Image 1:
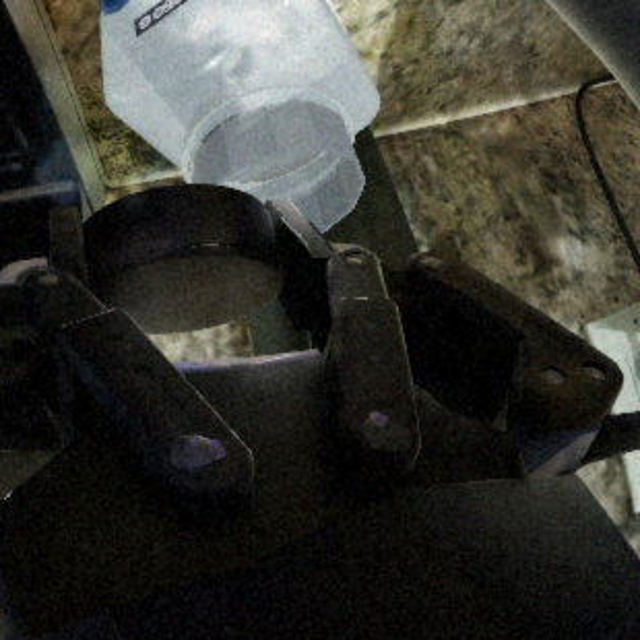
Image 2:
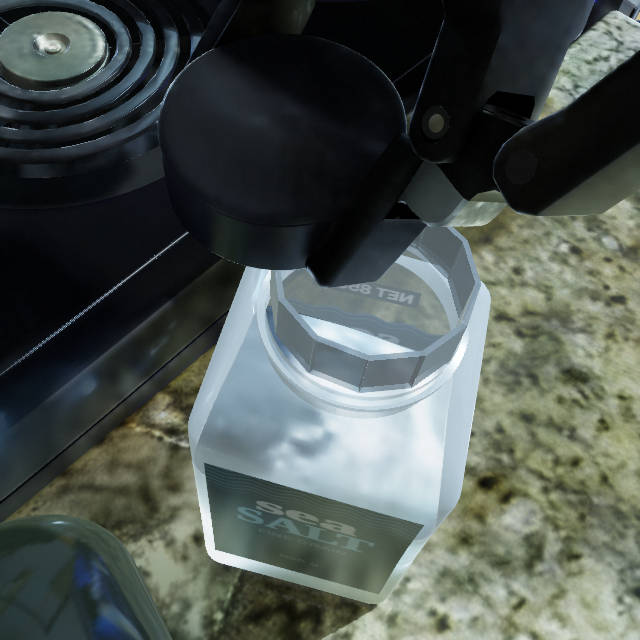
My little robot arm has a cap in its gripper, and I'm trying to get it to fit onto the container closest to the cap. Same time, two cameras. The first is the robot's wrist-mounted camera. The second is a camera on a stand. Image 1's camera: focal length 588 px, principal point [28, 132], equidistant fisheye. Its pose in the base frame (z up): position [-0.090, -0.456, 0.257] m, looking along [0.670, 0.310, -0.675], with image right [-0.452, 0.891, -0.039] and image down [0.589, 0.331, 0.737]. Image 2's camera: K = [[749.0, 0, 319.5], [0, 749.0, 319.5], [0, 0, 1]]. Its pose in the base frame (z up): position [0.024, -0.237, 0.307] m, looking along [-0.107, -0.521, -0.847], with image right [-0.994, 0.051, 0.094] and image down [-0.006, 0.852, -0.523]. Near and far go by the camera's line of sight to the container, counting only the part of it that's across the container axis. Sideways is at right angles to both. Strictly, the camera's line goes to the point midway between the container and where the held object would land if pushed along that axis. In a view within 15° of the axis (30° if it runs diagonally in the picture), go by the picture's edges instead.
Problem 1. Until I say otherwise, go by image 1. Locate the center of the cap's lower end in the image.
[174, 237]
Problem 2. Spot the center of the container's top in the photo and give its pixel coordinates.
[284, 203]
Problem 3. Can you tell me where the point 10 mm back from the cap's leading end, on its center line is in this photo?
[178, 270]
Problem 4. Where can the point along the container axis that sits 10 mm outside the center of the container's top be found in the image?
[291, 233]
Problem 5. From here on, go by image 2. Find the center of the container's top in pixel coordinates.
[377, 268]
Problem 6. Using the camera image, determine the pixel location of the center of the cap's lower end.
[282, 175]
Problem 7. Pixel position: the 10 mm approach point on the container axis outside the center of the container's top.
[384, 242]
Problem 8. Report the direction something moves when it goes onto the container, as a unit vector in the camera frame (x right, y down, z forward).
[-0.09, 0.52, 0.85]
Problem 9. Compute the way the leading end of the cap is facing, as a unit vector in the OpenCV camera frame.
[-0.04, 0.48, 0.88]
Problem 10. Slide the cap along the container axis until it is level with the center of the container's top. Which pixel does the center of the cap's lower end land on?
[281, 189]
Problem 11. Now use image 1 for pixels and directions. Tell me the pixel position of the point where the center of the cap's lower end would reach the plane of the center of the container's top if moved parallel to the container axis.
[172, 221]
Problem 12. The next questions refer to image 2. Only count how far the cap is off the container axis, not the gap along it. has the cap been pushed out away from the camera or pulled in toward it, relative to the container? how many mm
pushed out away from the camera, 19.2 mm
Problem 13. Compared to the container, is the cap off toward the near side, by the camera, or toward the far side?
Toward the far side, 19.2 mm.
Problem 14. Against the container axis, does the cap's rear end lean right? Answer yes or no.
No
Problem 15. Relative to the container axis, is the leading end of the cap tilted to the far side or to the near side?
Far side
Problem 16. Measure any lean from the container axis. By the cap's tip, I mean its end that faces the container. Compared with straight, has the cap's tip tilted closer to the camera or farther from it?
Farther from the camera.
